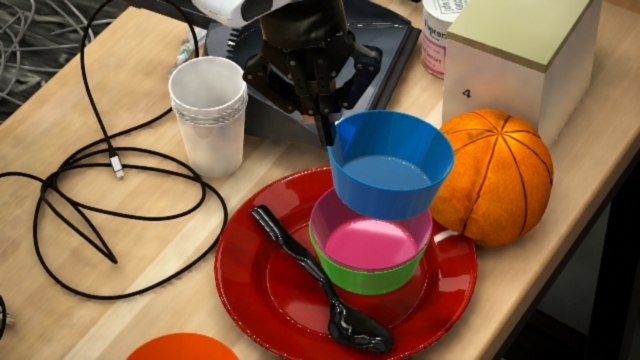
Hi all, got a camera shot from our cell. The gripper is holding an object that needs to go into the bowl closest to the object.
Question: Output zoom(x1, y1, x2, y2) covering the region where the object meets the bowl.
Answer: zoom(240, 100, 470, 330)
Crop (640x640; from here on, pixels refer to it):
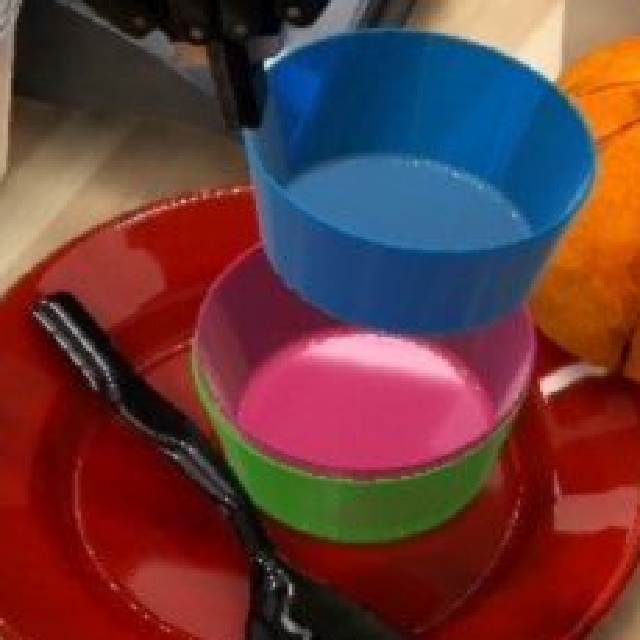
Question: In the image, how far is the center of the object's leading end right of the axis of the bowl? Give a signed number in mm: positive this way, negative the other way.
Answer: 12
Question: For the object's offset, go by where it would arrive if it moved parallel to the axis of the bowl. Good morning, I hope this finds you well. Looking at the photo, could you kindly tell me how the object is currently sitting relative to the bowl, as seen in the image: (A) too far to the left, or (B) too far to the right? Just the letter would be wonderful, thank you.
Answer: B
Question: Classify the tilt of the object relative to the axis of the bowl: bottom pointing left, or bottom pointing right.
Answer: Left
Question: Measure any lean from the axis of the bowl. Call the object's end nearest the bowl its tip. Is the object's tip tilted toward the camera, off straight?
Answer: Yes.
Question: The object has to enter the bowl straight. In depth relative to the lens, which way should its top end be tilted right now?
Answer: Toward the lens
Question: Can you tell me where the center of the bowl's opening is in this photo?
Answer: [366, 340]
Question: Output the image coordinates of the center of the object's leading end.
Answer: [400, 247]
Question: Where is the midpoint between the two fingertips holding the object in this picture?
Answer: [248, 112]
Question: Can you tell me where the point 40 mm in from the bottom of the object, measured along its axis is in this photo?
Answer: [416, 156]
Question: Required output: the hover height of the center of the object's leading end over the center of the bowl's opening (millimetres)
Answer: 51 mm
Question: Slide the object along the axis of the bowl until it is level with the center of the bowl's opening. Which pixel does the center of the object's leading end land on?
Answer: [399, 344]
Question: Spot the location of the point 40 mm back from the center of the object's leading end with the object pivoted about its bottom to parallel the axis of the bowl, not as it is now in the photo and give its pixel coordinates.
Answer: [401, 166]
